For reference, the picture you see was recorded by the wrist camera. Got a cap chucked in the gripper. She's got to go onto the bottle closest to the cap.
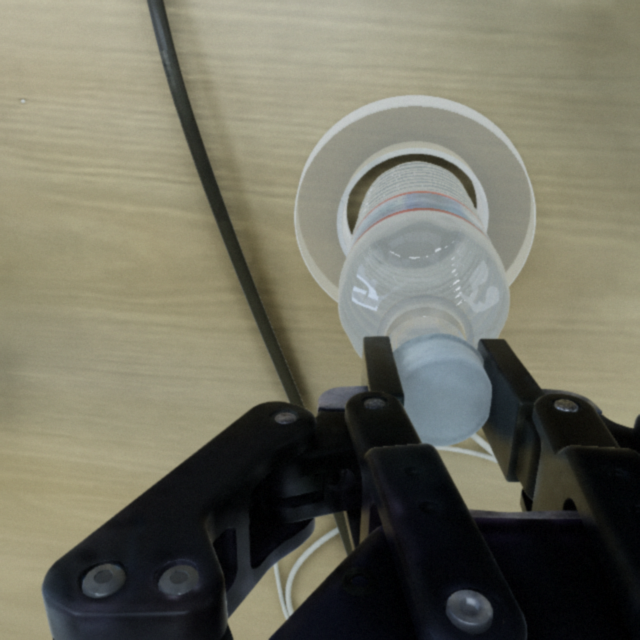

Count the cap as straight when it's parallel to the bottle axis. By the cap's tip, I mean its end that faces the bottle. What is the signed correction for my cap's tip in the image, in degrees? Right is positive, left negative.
7°

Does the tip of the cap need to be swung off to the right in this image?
Yes.

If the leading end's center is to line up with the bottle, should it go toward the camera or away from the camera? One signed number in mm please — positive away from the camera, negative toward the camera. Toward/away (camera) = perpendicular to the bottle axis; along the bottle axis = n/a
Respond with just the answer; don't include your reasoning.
1.9

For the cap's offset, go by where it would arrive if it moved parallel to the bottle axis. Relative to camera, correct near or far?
Far

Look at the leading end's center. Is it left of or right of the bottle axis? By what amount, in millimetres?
1.5 mm right

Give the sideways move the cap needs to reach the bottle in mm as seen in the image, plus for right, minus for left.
-1.5 mm

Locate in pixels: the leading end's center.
(433, 381)

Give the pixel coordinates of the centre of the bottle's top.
(425, 355)

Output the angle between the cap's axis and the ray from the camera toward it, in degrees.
30

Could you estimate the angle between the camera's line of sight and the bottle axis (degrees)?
26

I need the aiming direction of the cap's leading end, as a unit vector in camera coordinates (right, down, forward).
[0.00, -0.38, 0.93]

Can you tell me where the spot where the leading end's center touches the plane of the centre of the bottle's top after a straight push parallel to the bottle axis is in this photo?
(430, 349)
